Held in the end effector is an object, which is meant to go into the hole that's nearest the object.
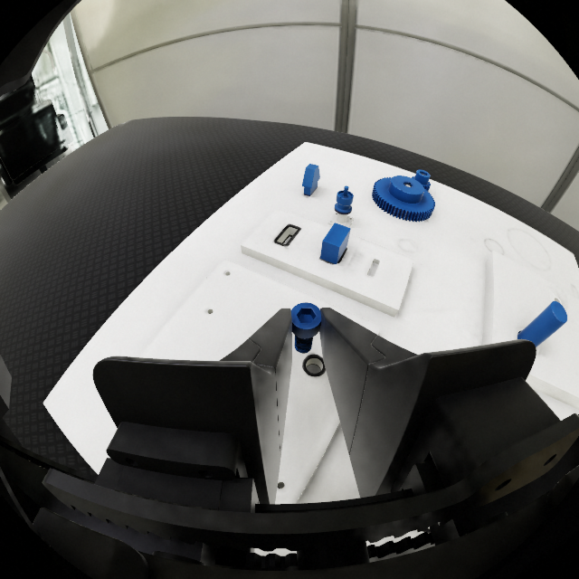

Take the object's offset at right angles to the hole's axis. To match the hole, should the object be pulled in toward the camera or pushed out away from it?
Pulled in
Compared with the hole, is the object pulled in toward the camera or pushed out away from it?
Pushed out
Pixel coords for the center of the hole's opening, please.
[314, 365]
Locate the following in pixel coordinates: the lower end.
[303, 346]
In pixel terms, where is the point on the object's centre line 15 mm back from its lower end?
[304, 331]
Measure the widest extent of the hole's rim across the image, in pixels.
17 px
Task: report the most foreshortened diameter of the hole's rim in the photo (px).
16 px
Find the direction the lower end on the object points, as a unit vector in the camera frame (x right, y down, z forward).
[0.00, 0.60, 0.80]
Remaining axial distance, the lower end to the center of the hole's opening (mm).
15.0 mm
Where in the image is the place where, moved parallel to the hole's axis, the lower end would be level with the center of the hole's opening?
[301, 358]
